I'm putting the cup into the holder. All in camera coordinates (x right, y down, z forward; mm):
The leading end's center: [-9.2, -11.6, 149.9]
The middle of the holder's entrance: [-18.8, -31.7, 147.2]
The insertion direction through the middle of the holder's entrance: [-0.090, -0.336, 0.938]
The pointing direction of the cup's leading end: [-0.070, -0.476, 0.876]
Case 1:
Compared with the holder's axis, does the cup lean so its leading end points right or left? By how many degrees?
1 degree right
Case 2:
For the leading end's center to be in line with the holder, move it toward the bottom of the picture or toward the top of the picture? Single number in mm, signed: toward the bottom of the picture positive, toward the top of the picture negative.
-20
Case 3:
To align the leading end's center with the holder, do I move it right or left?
left
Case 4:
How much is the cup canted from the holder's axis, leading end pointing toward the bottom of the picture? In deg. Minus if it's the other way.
-9
